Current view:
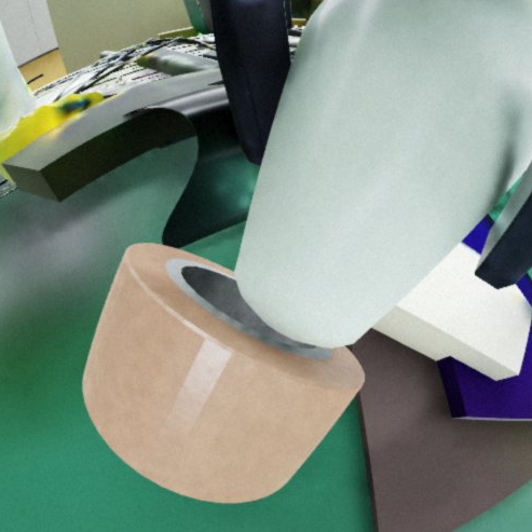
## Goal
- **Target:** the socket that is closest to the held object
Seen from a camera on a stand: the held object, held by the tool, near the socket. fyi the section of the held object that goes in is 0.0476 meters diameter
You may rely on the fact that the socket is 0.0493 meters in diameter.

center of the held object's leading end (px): (280, 328)
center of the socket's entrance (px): (251, 303)
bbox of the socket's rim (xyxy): [181, 265, 318, 348]
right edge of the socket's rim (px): (319, 342)
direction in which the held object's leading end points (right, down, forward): [-0.51, 0.85, 0.15]
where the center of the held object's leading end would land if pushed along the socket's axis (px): (275, 337)
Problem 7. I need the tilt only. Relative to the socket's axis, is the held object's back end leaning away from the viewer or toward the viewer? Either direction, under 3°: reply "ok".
ok
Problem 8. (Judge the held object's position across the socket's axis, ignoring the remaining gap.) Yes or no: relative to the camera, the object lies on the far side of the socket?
No
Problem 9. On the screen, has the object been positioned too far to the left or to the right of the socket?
It has been positioned too far to the right.
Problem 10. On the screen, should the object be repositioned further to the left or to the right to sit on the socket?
It should be repositioned further to the left.
